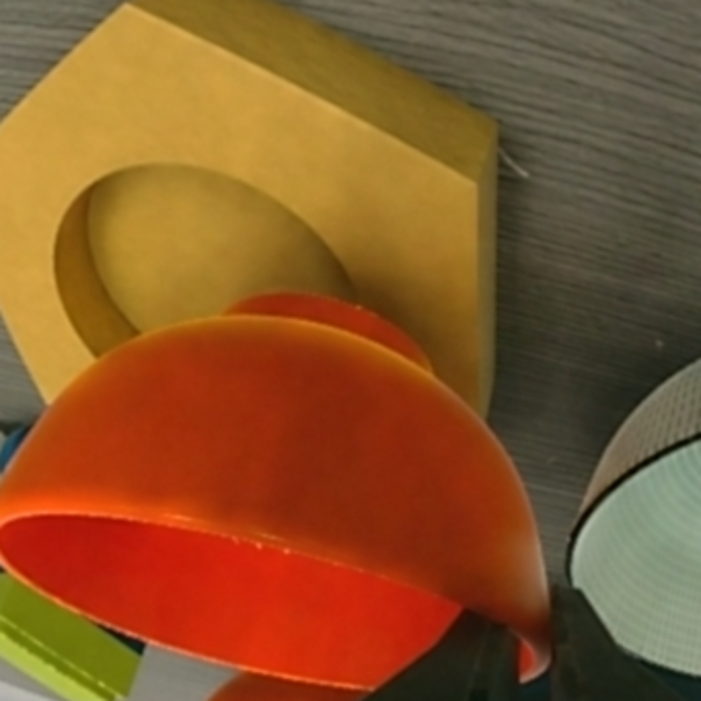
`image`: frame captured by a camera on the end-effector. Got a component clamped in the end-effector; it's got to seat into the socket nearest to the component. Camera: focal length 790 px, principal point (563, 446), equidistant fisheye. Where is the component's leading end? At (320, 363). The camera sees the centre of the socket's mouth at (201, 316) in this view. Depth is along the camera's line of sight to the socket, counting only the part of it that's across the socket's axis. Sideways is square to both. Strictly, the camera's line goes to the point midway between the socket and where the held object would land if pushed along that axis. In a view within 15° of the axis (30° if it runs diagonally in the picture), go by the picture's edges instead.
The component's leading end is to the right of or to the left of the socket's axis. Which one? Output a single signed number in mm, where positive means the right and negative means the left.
+29
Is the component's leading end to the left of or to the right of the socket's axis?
Right
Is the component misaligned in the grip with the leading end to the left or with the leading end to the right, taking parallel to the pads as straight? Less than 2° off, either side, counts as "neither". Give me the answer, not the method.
Right
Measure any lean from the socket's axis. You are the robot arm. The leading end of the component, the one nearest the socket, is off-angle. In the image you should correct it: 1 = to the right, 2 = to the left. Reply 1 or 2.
1
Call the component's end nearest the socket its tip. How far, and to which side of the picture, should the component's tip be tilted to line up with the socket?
7° to the right
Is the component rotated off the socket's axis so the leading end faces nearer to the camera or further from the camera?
Nearer
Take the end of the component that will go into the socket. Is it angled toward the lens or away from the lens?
Toward the lens
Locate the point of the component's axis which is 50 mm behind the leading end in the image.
(267, 580)
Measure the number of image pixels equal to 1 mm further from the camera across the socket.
2.9
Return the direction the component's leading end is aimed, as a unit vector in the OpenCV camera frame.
[0.07, -0.88, 0.47]
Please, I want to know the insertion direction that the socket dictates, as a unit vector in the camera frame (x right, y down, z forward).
[0.08, -0.75, 0.65]
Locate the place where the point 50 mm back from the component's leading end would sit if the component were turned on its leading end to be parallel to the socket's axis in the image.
(247, 554)
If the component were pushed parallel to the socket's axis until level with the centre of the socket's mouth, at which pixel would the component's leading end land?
(327, 346)
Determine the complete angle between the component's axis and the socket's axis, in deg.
13°
